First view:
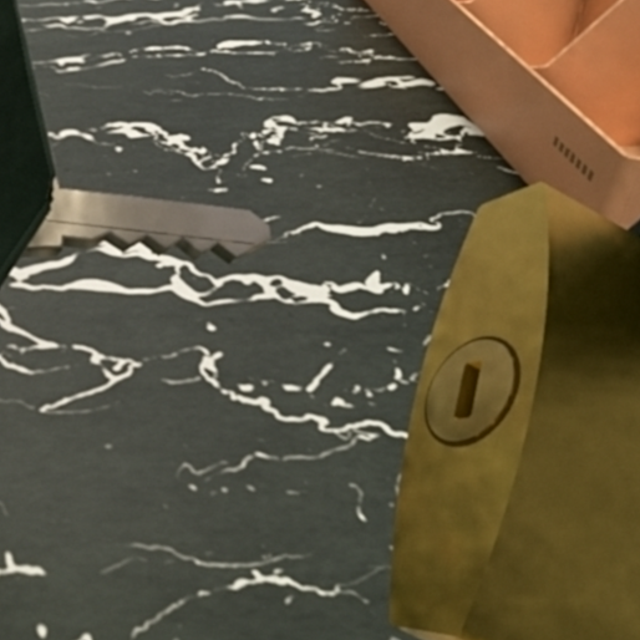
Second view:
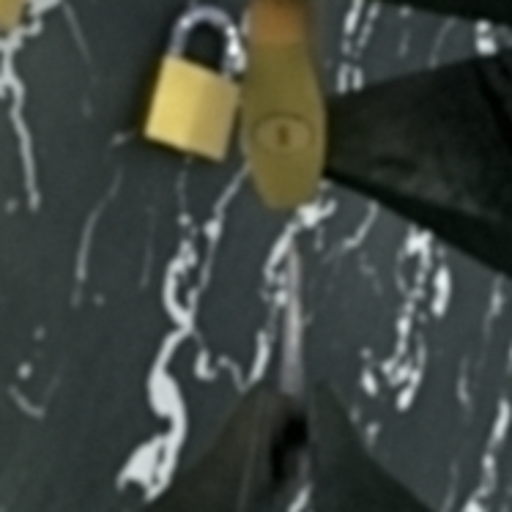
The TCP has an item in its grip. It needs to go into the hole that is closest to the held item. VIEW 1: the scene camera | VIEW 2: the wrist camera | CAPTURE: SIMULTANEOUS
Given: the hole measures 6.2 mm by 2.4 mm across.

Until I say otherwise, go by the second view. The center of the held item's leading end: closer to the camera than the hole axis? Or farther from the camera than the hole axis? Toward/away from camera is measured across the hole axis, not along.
closer
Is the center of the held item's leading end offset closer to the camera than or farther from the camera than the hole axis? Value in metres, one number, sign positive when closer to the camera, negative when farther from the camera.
0.0035
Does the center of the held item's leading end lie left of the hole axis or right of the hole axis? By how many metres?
right, 0.0026 m
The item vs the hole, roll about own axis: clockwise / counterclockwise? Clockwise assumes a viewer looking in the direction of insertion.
counterclockwise
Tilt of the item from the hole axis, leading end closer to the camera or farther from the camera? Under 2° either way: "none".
closer
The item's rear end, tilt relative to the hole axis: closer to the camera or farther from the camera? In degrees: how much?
farther, 21.7°
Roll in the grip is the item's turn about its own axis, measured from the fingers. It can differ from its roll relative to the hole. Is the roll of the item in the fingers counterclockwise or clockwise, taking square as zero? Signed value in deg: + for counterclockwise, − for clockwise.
14.6
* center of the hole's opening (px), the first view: (468, 389)
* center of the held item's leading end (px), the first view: (265, 234)
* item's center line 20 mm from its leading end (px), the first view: (65, 212)
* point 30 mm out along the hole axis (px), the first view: (208, 255)
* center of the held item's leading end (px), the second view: (293, 240)
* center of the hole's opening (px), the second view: (283, 135)
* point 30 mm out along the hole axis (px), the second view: (277, 269)
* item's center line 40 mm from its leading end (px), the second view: (289, 491)
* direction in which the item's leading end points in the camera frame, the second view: [0.01, -0.96, 0.28]
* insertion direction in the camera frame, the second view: [0.01, -0.79, 0.62]
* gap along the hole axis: 0.0264 m
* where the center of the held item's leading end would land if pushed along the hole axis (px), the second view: (297, 124)
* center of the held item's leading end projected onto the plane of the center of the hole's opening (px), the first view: (496, 355)
